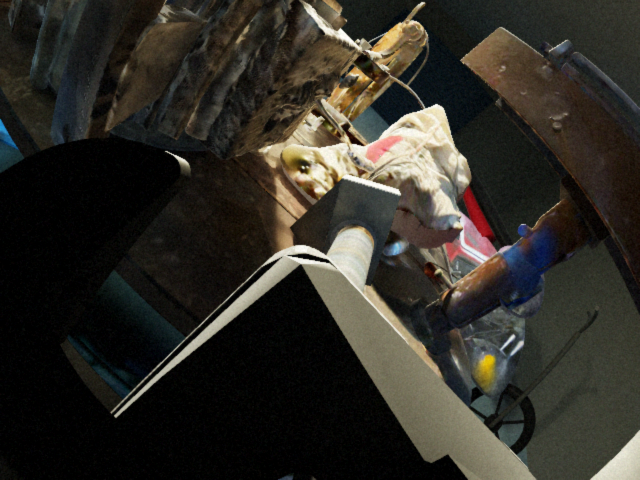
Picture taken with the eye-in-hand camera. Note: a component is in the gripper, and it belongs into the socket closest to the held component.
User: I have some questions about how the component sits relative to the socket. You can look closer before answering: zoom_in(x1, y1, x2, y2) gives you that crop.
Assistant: zoom_in(300, 190, 400, 290)
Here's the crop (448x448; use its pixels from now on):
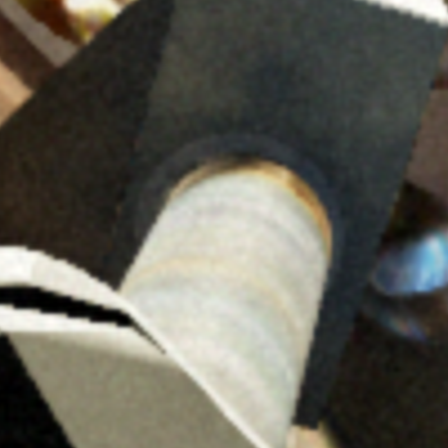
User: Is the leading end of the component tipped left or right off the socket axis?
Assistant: right
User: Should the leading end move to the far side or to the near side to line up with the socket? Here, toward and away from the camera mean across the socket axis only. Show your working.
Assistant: Leading end at (245,238), socket at (238,235)
Gap along the axis ≈ 5.9 mm
Pushed straight in, it lands at (248,228)
Its miss has a component of 9.9 px to the near side
Scale that way ≈ 5.71 px/mm
Offset = 9.9 / 5.71 = 1.7 mm
So: far side
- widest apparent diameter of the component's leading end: 172 px
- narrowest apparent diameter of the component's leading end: 159 px
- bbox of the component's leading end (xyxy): [160, 155, 332, 318]
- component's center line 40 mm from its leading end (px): (207,339)
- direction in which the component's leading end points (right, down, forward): [0.24, -0.33, 0.91]
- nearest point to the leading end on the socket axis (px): (235,246)
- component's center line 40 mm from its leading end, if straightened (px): (220,328)
